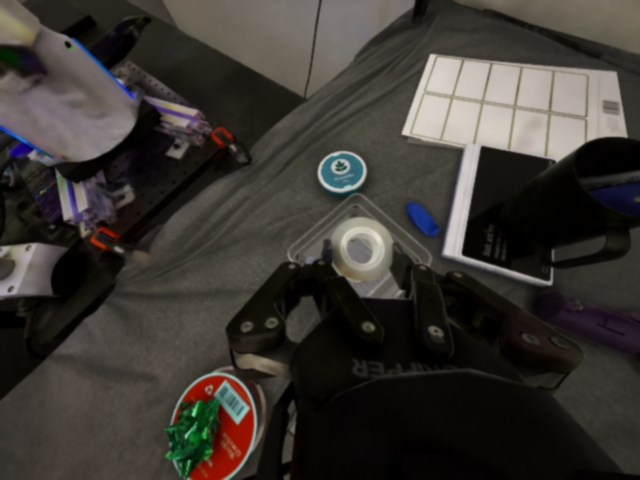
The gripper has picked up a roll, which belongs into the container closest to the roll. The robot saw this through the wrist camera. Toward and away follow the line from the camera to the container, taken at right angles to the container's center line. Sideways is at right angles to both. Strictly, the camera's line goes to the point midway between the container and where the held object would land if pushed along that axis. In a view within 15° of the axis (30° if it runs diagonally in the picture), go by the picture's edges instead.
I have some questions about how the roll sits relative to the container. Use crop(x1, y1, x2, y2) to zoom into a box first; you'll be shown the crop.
crop(200, 110, 470, 380)
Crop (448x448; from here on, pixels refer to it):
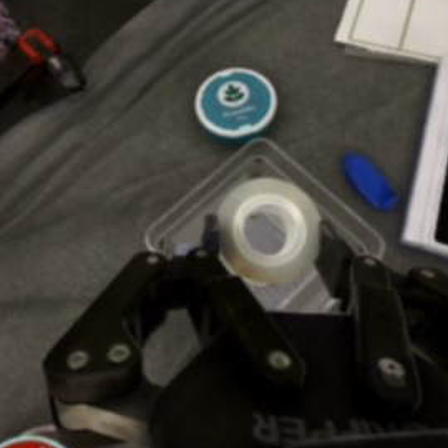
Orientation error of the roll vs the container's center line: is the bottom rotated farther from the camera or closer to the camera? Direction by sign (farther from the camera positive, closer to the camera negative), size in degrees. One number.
3.8
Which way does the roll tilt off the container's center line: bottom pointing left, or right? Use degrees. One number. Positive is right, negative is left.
-6.8
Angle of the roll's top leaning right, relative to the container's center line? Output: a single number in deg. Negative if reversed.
6.8
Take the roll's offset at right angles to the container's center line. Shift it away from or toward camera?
Toward
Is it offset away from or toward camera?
Away
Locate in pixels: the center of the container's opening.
(260, 240)
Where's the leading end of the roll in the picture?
(262, 235)
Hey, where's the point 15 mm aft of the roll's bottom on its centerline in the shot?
(267, 230)
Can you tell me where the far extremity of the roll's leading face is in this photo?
(276, 190)
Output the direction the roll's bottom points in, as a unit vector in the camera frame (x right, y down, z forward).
[0.01, 0.22, 0.98]
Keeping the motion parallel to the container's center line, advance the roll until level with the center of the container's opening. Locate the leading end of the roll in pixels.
(261, 237)
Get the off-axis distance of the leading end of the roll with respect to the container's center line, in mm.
2 mm
